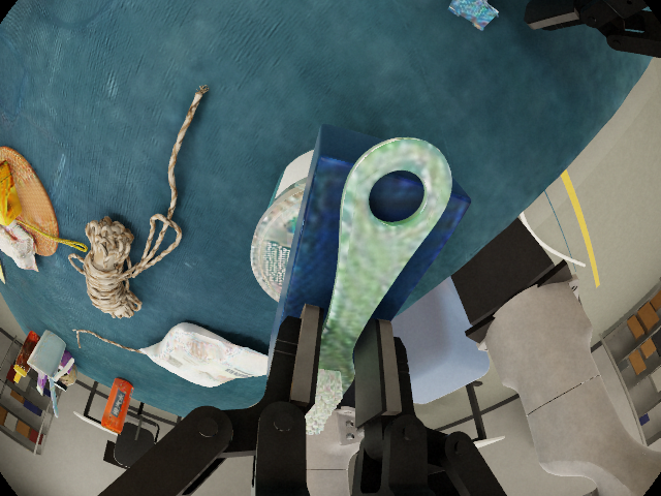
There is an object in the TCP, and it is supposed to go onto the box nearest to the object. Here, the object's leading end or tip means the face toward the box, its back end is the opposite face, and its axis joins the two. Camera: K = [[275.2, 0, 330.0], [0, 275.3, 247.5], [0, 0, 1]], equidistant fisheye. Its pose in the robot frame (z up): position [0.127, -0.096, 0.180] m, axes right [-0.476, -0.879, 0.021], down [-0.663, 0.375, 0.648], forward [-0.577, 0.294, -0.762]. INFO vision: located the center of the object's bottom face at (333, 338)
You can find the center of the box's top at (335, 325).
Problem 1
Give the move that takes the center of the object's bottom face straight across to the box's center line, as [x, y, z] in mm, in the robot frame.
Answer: [-10.1, 3.9, 0.0]

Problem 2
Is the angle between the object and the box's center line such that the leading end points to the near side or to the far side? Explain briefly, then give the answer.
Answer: Leading end at (333, 338)
10 mm back along its center line: (334, 358)
If it were straight, that would be at (334, 360)
The difference has a component of 1.4 px to the near side
At about 1.13 px/mm, that's 1.4 / 1.13 = 1.2 mm
Its back end leans asin(1.2 / 10) = 7° that way, so its leading end points to the far side
Answer: Far side

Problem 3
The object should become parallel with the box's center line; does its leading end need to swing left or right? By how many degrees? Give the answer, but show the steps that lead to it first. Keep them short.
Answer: Leading end at (333, 338)
10 mm back along its center line: (334, 358)
If it were straight, that would be at (334, 360)
The difference has a component of 0.5 px right
At about 2.61 px/mm, that's 0.5 / 2.61 = 0.2 mm
Its back end leans asin(0.2 / 10) = 1° that way, so its leading end points left
Answer: 1 degree right

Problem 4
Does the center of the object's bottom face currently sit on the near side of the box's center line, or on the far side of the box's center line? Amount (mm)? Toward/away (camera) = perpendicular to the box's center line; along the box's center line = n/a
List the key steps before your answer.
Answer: Leading end at (333, 338), box at (335, 325)
Gap along the axis ≈ 13.5 mm
Pushed straight on, it lands at (332, 312)
Its miss has a component of 13.5 px to the near side
Scale that way ≈ 1.25 px/mm
Offset = 13.5 / 1.25 = 10.8 mm
Answer: 10.8 mm to the near side

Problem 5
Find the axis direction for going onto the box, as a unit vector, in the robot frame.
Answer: [0.00, 0.00, -1.00]

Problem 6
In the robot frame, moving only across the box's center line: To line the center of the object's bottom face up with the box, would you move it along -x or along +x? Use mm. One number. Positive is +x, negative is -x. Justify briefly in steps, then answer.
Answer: Move right ≈ 1.1 mm, along [-0.45, -0.89, 0.00]
Move to the far side ≈ 10.8 mm, along [-0.89, 0.45, 0.00]
x: 1.1 × -0.45 + 10.8 × -0.89 = -10.1 mm
Answer: -10.1

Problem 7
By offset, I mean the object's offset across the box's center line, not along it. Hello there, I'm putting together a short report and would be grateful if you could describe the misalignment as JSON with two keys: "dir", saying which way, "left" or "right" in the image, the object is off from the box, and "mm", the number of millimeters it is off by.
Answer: {"dir": "left", "mm": 1.1}

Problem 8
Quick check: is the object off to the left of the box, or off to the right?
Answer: It's off to the left.
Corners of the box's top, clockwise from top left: (318, 152), (475, 198), (341, 386), (266, 379)
